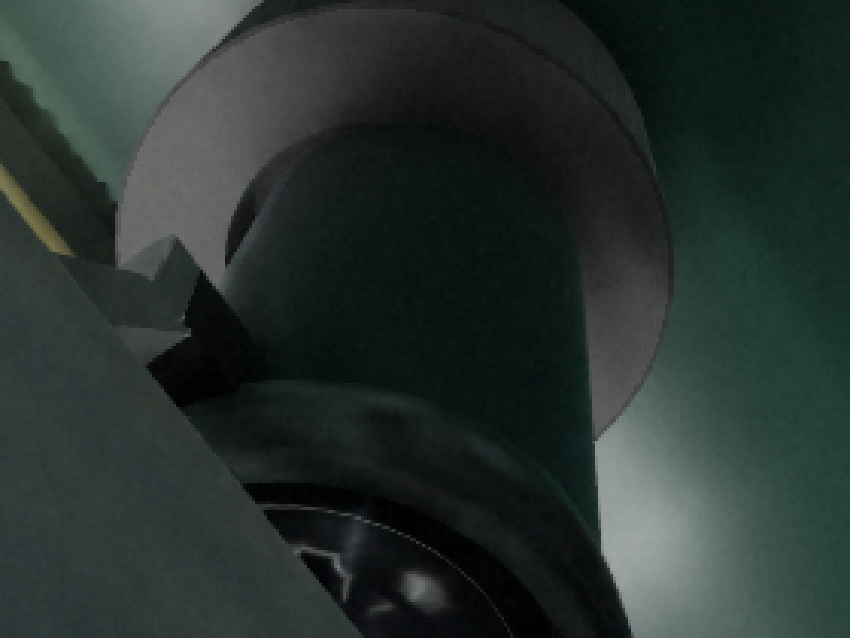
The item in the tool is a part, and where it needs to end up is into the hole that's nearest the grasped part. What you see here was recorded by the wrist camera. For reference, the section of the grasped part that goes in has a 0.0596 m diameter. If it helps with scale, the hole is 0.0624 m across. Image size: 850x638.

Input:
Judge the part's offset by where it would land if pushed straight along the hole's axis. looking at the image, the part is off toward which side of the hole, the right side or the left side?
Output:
the right side
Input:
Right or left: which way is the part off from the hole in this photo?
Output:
It's off to the right.
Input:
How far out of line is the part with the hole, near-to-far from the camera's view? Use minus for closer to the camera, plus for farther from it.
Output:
-6 mm
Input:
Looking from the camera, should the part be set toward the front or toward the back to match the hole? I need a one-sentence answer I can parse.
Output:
It should be set toward the back.
